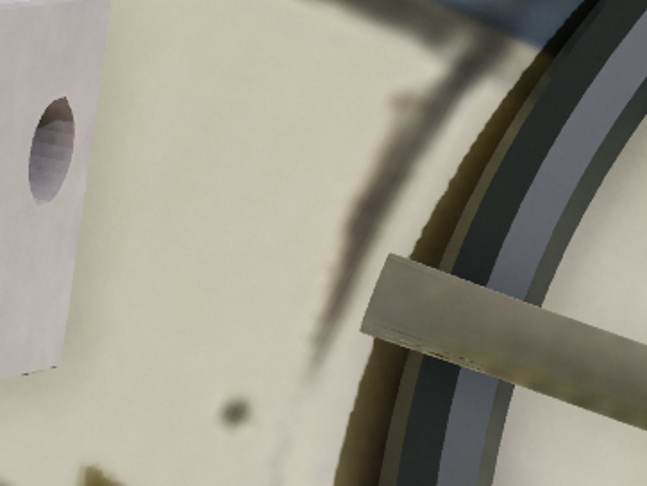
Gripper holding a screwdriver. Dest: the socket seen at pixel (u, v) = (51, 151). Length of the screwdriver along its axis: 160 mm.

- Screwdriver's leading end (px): (374, 291)
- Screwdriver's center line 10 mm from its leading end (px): (488, 331)
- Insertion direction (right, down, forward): [-0.93, -0.18, 0.33]
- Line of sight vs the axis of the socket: 67 deg
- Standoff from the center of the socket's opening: 27 mm

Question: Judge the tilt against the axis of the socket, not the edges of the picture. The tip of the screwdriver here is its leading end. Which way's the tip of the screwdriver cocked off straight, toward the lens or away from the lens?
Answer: Away

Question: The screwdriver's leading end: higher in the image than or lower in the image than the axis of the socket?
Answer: Lower

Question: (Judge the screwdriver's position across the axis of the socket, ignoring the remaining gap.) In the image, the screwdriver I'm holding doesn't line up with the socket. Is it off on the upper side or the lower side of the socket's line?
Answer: lower

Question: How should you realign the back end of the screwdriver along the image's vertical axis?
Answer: Tilt it up

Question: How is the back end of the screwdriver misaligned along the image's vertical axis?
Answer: Tilted down

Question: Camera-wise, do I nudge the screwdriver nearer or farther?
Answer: nearer

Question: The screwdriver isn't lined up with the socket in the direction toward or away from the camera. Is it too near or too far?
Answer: Too far
